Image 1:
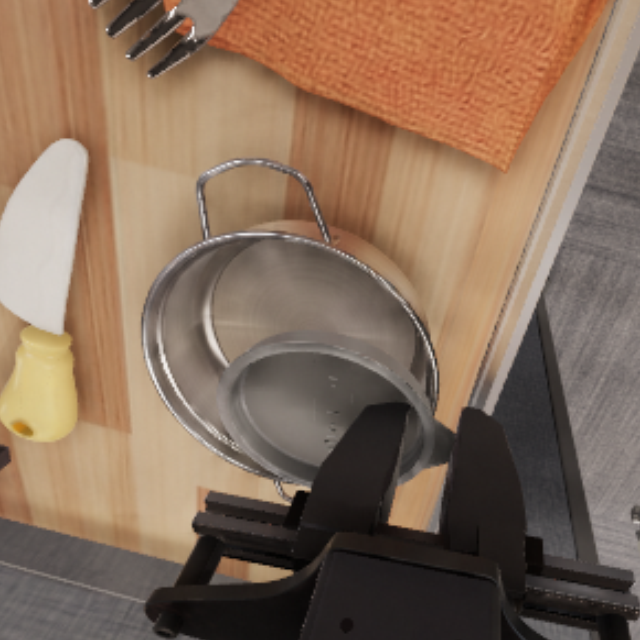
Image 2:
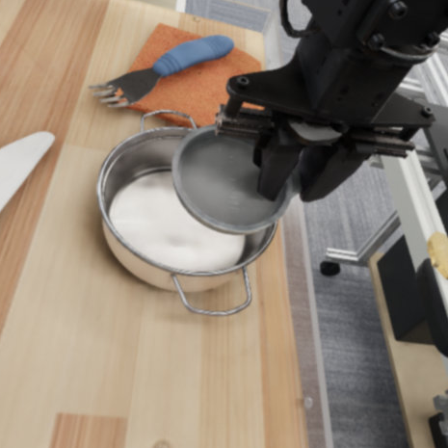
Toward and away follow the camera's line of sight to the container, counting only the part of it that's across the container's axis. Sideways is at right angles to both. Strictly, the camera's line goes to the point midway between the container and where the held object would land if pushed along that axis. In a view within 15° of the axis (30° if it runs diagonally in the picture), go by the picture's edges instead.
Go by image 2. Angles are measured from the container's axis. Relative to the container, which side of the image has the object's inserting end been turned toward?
Left

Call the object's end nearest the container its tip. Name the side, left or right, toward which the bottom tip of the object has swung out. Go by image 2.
left

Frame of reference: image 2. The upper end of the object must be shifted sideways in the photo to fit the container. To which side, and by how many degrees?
Left, 3°

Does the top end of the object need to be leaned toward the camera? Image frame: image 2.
No

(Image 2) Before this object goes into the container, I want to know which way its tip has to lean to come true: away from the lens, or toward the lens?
Toward the lens

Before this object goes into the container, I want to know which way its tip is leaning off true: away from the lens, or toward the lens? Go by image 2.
Away from the lens

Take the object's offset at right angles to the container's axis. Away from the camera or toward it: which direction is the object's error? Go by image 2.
Away from the camera.

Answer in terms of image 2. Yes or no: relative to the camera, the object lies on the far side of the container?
Yes

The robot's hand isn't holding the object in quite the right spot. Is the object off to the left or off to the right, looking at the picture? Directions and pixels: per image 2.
It's off to the right.

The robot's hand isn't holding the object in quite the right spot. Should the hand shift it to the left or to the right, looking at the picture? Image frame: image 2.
It should shift it to the left.
